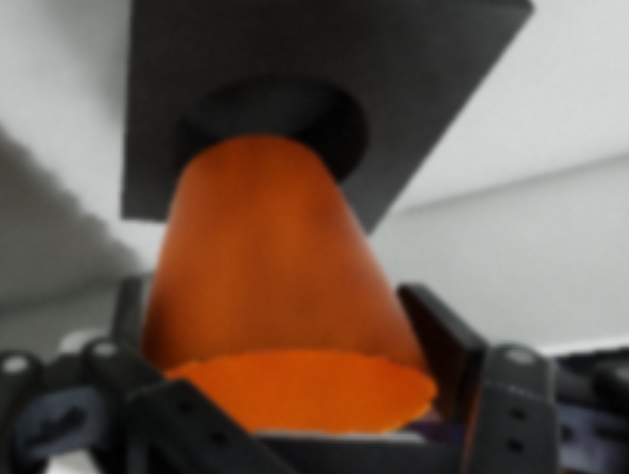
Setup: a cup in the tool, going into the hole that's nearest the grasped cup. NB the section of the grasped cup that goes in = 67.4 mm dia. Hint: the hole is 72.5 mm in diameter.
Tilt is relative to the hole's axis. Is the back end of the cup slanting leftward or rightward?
It slants rightward.
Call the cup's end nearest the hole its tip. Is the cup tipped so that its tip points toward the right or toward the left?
Its tip points toward the left.
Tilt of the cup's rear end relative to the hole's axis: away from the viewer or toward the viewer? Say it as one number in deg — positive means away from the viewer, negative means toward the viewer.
-1
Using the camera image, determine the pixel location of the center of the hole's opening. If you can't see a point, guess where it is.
(265, 152)
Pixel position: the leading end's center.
(250, 186)
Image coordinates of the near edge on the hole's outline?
(260, 75)
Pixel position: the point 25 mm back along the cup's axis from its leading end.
(257, 244)
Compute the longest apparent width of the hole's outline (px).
202
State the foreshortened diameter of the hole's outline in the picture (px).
134
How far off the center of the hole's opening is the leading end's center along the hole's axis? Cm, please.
1.86 cm
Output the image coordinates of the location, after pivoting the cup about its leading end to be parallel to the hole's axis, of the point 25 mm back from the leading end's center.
(254, 245)
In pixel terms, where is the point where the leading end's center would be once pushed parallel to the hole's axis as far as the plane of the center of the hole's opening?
(247, 147)
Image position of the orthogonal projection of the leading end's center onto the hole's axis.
(269, 190)
